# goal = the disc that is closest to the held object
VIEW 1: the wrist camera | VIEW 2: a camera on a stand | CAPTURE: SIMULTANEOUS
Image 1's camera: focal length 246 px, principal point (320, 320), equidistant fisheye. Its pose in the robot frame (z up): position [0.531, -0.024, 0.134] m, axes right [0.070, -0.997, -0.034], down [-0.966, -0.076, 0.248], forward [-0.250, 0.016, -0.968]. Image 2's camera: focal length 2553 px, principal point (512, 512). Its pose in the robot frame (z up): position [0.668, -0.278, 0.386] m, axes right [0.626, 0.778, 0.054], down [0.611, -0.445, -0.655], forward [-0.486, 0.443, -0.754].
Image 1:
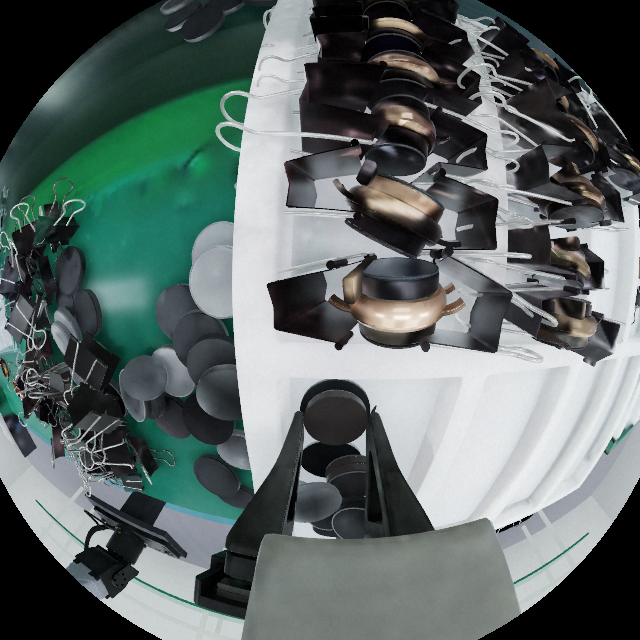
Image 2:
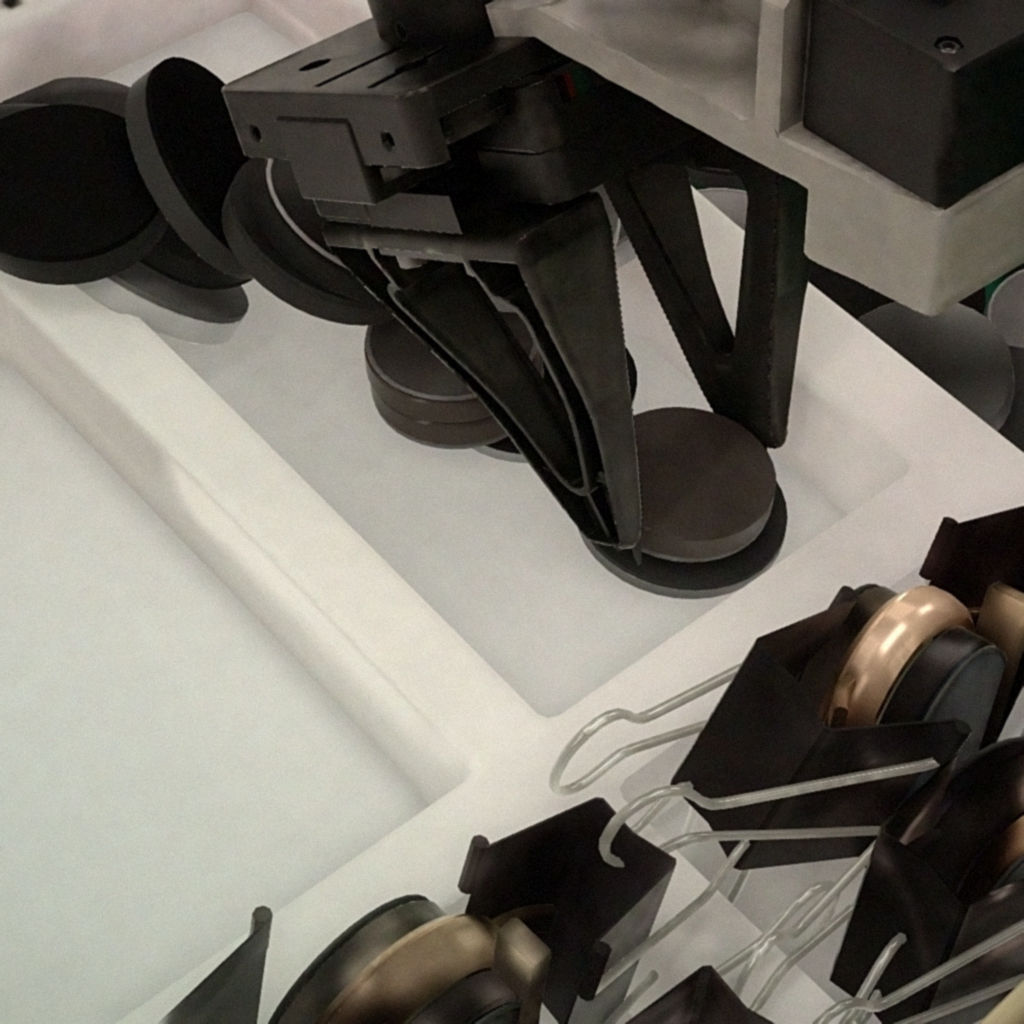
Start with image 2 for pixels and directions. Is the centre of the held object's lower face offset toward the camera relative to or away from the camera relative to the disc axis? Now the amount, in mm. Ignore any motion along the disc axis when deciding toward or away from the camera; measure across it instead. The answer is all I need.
0 mm

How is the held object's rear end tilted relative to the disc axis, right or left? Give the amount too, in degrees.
right, 1 deg
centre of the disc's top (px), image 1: (335, 412)
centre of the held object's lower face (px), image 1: (335, 415)
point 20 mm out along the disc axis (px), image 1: (336, 435)
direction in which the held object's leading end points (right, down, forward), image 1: [0.05, -0.25, 0.97]
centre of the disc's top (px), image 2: (681, 504)
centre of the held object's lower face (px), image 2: (682, 495)
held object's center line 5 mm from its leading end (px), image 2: (685, 478)
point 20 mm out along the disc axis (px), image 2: (692, 434)
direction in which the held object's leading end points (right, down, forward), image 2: [-0.07, 0.66, 0.75]
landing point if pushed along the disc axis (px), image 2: (680, 504)
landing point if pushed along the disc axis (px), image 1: (335, 412)
